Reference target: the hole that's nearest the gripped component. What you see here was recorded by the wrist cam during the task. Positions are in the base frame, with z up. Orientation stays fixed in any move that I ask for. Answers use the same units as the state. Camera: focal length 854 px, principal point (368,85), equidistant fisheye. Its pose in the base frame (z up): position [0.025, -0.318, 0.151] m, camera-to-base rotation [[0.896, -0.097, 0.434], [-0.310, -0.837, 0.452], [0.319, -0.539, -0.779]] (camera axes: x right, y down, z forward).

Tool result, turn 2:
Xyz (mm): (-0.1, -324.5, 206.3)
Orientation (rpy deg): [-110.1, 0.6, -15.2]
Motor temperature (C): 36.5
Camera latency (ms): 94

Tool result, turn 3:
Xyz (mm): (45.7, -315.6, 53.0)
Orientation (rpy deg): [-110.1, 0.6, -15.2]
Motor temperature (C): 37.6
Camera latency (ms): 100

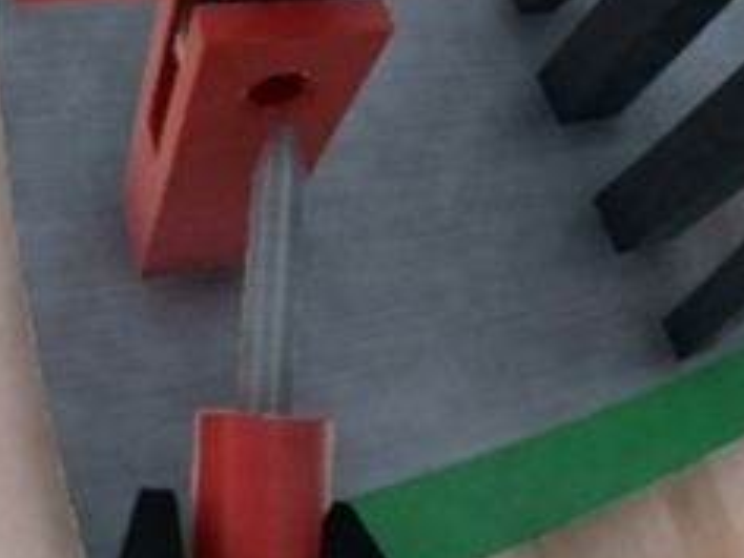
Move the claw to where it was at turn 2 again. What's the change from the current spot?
(-45.8, -8.9, 153.3)

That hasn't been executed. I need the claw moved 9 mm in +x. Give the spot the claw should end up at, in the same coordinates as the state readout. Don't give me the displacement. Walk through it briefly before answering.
Now at (45.7, -315.6, 53.0)
Move by (9.0, 0.0, 0.0)
x: 45.7 + 9.0 = 54.7
y: -315.6 + 0.0 = -315.6
z: 53.0 + 0.0 = 53.0
=> (54.7, -315.6, 53.0)

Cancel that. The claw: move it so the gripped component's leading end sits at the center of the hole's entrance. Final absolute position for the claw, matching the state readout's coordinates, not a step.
(45.4, -312.7, 55.1)
